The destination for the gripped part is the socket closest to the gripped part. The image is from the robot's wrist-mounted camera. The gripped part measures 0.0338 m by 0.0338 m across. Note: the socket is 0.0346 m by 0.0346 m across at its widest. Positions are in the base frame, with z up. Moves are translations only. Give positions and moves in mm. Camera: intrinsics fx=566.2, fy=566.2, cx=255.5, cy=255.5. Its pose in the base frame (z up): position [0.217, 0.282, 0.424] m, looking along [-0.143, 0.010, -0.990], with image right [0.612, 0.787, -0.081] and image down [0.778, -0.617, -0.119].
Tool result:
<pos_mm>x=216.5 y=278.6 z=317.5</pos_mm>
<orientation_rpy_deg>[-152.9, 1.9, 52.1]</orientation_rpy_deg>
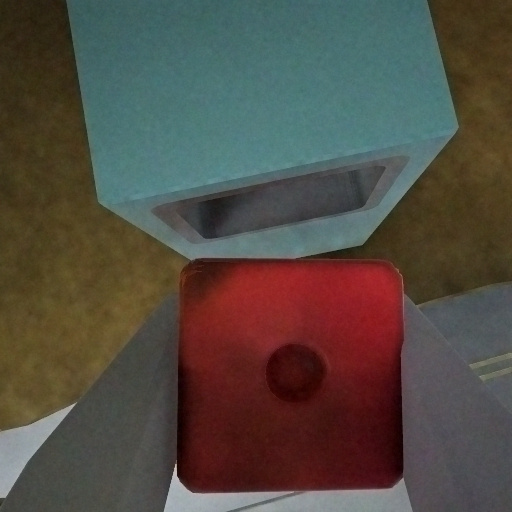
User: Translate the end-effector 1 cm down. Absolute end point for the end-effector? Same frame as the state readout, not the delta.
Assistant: x=216.5 y=278.6 z=307.5
